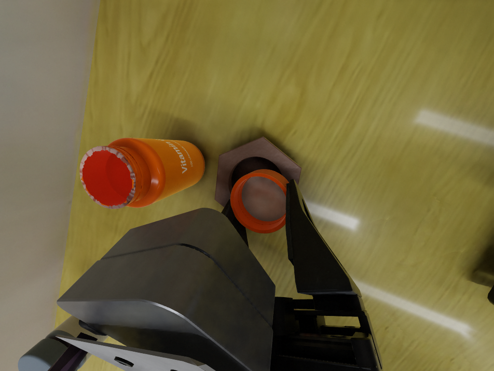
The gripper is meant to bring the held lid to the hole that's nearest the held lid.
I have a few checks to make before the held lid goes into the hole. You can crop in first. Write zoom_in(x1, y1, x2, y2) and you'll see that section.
zoom_in(190, 130, 330, 270)
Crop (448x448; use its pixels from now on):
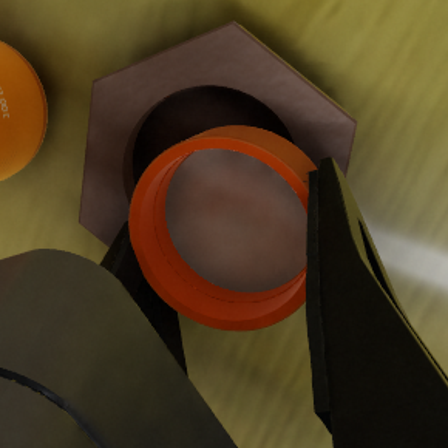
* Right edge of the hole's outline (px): [300, 179]
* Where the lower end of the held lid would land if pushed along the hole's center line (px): [243, 208]

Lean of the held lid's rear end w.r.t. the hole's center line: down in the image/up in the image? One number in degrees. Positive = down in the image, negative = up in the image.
+2
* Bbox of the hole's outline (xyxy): [123, 85, 300, 260]
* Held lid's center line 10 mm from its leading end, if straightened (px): [238, 225]

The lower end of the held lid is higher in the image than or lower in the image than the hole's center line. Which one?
Lower

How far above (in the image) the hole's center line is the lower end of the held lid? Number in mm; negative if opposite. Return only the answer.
-9.1
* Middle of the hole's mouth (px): [209, 175]

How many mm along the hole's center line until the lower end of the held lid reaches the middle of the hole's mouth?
Hard to tell when looking along the axis: about 1 to 18 mm. A side view would settle it.
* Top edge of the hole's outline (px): [210, 85]
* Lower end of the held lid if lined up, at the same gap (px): [205, 181]
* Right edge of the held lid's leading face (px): [334, 225]
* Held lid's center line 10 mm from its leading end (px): [230, 226]
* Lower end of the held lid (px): [241, 215]

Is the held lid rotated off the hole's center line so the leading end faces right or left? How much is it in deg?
12° right

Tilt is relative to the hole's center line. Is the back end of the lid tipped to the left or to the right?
left
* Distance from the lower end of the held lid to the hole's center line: 13.4 mm
